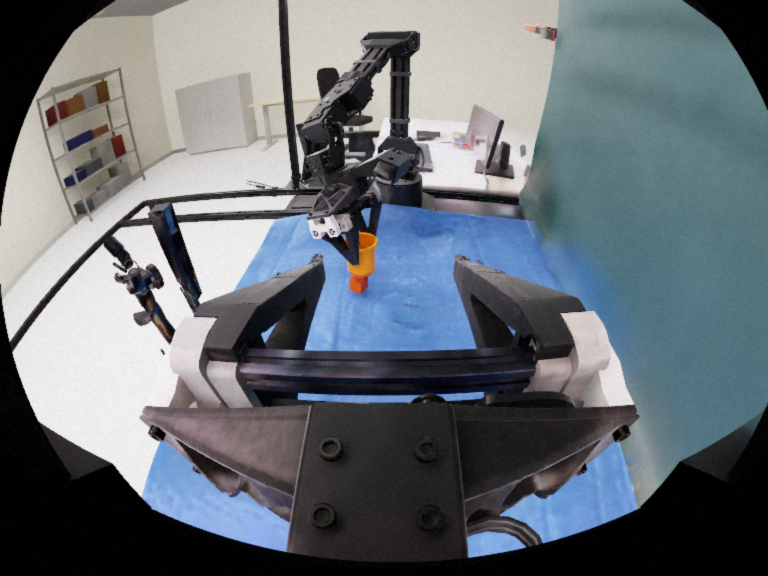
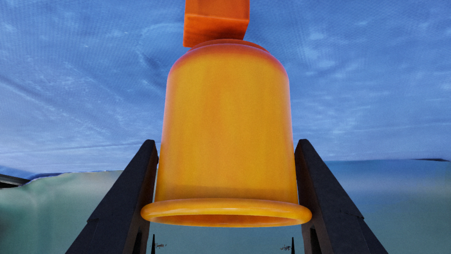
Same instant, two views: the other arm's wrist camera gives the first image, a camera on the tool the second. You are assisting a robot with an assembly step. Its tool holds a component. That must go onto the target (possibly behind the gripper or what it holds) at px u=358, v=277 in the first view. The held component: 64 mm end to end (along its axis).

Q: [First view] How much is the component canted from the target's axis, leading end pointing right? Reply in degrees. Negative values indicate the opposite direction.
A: 1
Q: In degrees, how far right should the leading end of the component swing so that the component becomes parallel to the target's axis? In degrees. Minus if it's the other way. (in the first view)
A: -1
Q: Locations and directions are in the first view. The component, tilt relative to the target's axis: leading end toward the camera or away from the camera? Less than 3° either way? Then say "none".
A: none
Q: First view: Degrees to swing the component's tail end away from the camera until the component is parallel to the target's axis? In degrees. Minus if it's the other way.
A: -1
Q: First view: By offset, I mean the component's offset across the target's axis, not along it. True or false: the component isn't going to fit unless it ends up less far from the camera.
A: True
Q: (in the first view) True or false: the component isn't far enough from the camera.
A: False
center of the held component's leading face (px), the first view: (362, 271)
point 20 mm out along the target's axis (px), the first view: (358, 268)
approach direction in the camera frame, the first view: [-0.01, 0.76, 0.66]
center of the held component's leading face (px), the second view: (228, 64)
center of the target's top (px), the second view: (214, 35)
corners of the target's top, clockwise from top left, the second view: (183, 14), (250, 21), (239, 53), (182, 48)
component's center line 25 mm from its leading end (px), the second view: (227, 120)
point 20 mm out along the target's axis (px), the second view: (212, 79)
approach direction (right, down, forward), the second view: [0.02, -0.95, 0.30]
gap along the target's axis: 11 mm
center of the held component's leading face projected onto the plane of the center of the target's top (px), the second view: (228, 41)
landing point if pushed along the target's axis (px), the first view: (362, 276)
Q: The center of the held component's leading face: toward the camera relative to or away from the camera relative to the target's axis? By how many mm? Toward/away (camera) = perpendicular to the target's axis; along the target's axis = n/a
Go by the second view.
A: 4 mm away
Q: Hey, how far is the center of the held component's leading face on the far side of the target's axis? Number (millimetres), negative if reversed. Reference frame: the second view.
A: 4
